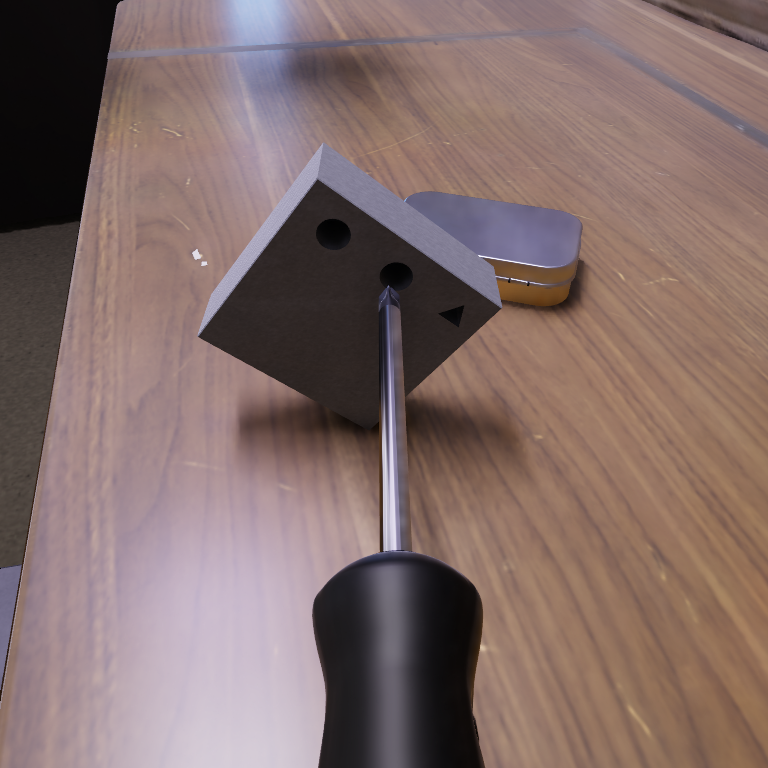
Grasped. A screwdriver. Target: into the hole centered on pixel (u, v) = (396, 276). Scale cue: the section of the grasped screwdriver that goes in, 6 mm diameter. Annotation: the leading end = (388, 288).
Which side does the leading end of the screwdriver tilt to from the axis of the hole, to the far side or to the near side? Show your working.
If it were straight, the screwdriver would be seen about 34° from end-on
It's seen about 30° from end-on
Its back end leans 34 - 30 = 4° to the near side, so its leading end points to the far side
Final answer: Far side
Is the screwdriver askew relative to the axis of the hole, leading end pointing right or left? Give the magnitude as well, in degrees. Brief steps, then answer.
Leading end at (388, 288)
50 mm back along its center line: (391, 396)
If it were straight, that would be at (389, 406)
The difference has a component of 2.2 px right
At about 4.25 px/mm, that's 2.2 / 4.25 = 0.5 mm
Its back end leans asin(0.5 / 50) = 1° that way, so its leading end points left
Final answer: Left, 1 deg
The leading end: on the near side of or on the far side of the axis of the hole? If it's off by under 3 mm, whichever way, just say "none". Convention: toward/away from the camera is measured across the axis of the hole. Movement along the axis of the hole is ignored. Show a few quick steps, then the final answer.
Leading end at (388, 288), hole at (396, 276)
Gap along the axis ≈ 23.9 mm
Pushed straight in, it lands at (388, 245)
Its miss has a component of 31.0 px to the near side
Scale that way ≈ 2.69 px/mm
Offset = 31.0 / 2.69 = 11.5 mm
Final answer: Near side
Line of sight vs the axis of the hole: 33 deg
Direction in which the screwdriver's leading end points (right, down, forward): [-0.01, -0.61, 0.79]
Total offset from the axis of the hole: 11.7 mm
